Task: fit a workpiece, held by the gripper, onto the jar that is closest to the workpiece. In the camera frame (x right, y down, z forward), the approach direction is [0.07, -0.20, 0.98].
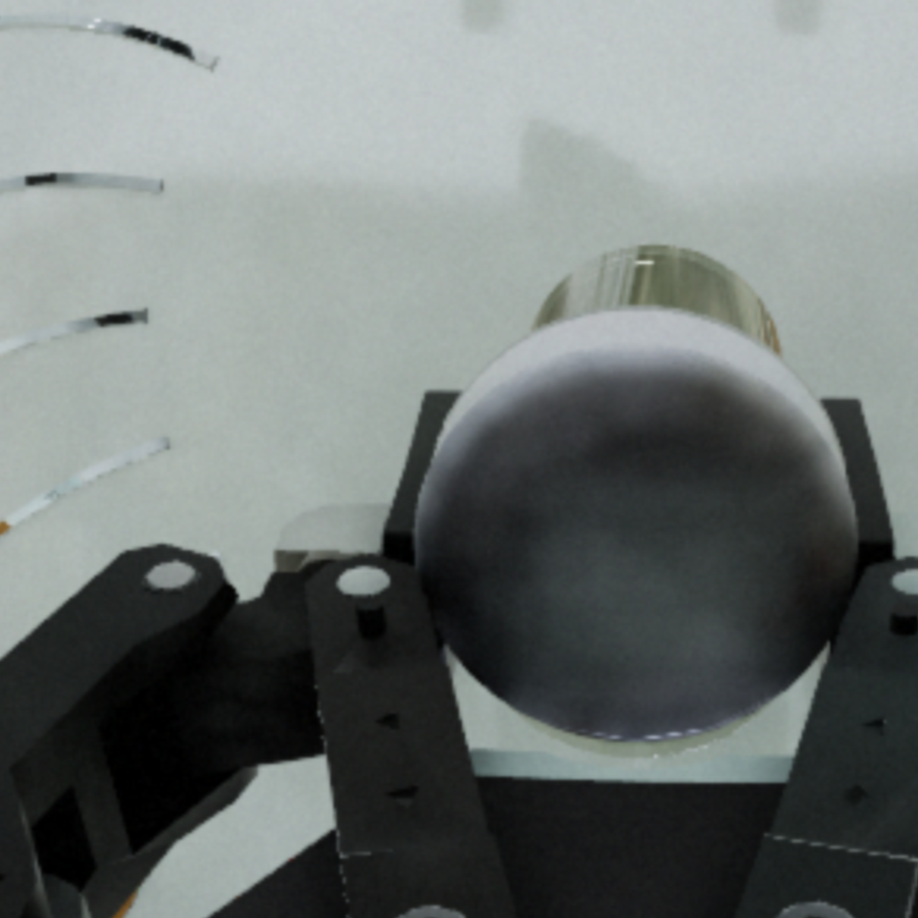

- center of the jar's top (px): [636, 620]
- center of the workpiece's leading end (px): [637, 504]
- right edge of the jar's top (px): [807, 629]
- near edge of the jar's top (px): [647, 464]
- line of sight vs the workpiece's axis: 23°
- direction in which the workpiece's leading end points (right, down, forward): [0.06, -0.18, 0.98]
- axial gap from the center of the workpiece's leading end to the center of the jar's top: 3 mm
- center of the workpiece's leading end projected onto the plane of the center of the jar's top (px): [638, 491]
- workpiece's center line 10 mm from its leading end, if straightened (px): [634, 545]
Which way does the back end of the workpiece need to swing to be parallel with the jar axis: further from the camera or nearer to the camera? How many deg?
further, 2°
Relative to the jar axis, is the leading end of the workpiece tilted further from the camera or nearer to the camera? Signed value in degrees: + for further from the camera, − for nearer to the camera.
2
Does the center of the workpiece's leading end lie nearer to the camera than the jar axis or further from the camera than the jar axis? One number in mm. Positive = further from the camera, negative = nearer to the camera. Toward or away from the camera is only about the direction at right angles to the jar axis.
-16
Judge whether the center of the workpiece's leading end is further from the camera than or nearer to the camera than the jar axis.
nearer
